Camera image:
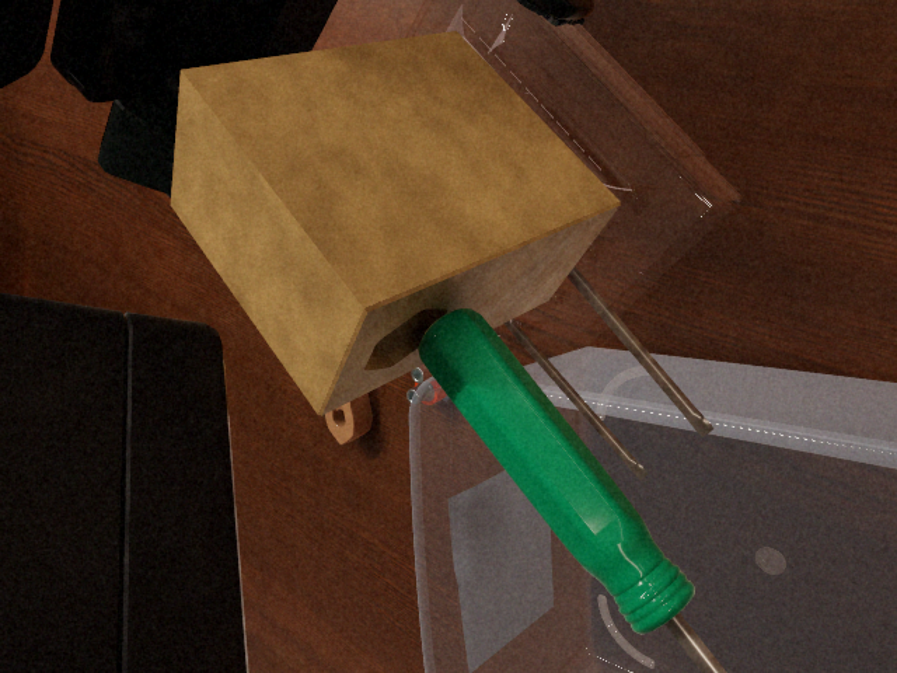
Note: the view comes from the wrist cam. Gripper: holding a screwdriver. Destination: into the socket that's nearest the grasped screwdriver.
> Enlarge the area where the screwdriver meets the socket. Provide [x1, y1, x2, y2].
[270, 190, 680, 600]
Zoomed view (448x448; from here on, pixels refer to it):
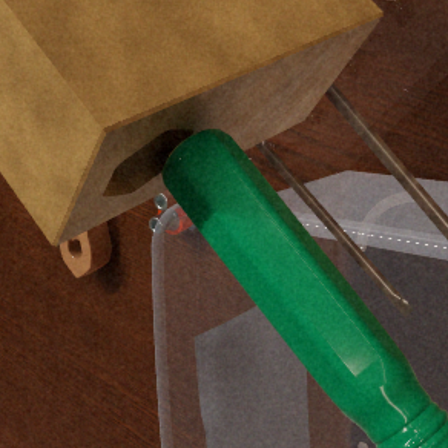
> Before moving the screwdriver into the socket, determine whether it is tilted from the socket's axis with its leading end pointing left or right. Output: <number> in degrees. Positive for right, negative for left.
1
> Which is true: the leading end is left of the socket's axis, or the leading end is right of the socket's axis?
right
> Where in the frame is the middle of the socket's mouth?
(148, 163)
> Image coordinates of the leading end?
(186, 145)
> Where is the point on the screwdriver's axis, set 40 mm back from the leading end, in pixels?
(369, 379)
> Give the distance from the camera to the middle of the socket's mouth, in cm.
11.2 cm
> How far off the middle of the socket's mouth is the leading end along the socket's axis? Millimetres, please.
1.4 mm
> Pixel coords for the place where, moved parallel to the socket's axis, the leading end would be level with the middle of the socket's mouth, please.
(180, 138)
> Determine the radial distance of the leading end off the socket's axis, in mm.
5.7 mm
